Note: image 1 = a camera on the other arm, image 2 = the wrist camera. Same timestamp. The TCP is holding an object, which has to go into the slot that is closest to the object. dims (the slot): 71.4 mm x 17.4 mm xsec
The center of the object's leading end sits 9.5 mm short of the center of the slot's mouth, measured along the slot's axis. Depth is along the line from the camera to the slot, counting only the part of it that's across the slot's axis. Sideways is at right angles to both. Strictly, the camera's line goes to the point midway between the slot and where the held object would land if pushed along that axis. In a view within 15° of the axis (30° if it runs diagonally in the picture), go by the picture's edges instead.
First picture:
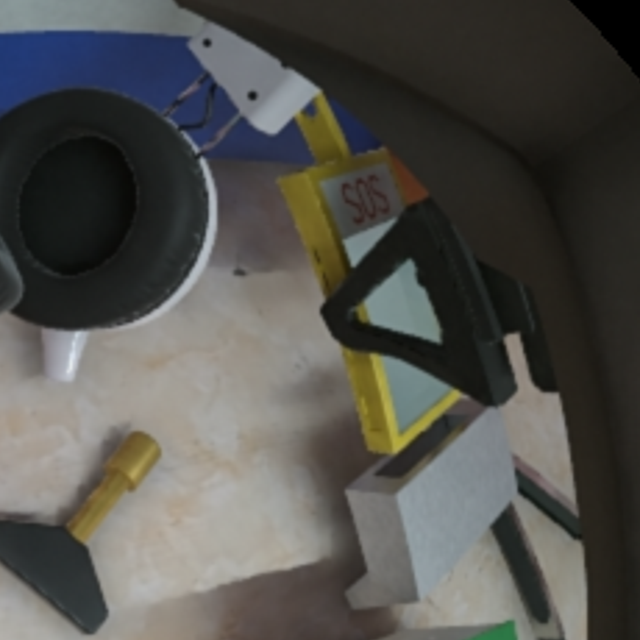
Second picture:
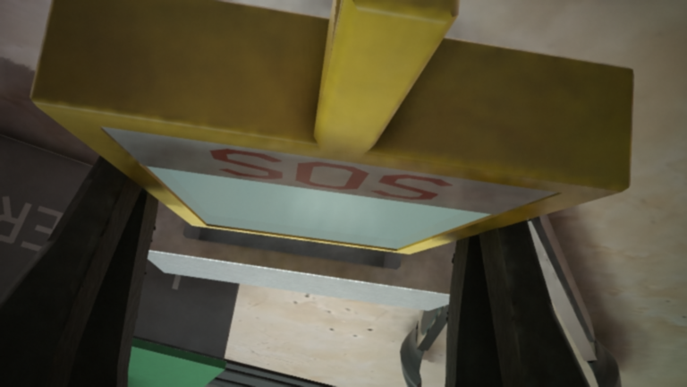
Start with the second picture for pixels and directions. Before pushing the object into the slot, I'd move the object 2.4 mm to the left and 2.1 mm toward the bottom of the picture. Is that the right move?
Not yet. Swing the object's back end 6 degrees toward the top of the picture, pivoting on its leading end. Then make that move, and slide it straight in.
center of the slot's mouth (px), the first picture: [425, 443]
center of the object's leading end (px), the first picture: [417, 422]
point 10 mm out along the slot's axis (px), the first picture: [419, 423]
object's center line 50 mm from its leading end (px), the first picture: [391, 316]
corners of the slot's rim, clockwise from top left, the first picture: [371, 475], [443, 414], [471, 414], [401, 478]
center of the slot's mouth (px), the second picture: [296, 228]
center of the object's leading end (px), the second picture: [305, 215]
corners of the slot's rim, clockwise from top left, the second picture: [193, 186], [405, 219], [400, 270], [182, 237]
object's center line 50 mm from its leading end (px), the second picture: [315, 187]
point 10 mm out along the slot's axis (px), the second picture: [298, 221]
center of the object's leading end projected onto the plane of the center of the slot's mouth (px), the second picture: [304, 222]
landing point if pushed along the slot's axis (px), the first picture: [423, 441]

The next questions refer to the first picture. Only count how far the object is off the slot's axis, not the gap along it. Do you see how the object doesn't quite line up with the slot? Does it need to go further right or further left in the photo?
It needs to go further right.

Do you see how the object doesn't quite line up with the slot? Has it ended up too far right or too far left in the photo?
It's ended up too far left.

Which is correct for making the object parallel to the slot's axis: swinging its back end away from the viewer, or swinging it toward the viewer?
away

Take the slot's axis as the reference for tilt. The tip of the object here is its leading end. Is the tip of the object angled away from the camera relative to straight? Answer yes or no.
yes

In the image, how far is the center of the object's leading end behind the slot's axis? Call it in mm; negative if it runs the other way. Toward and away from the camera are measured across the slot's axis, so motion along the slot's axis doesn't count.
3.1

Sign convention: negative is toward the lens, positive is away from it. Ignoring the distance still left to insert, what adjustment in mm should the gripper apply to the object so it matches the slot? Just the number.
-3.1
